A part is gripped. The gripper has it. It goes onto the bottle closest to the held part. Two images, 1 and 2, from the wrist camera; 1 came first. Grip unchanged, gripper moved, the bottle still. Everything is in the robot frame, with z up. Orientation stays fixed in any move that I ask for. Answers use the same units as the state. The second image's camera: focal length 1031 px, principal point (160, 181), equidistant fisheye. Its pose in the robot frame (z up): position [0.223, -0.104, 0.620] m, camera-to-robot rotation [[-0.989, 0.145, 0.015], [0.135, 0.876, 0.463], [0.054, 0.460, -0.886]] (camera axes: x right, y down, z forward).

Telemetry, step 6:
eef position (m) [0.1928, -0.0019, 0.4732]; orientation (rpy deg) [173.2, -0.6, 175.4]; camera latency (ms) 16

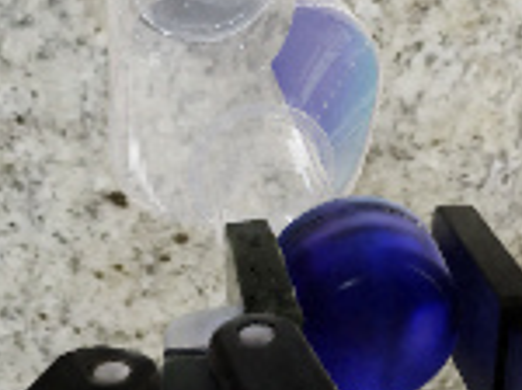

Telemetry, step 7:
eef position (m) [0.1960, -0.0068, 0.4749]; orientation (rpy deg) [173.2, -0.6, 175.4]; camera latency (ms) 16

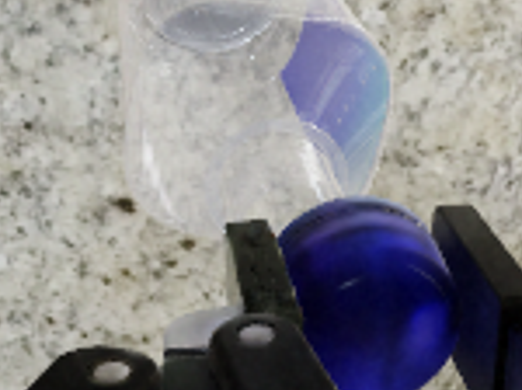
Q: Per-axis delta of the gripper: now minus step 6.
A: [0.0032, -0.0049, 0.0017]
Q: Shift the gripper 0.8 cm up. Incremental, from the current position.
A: [0.0000, 0.0000, 0.0080]
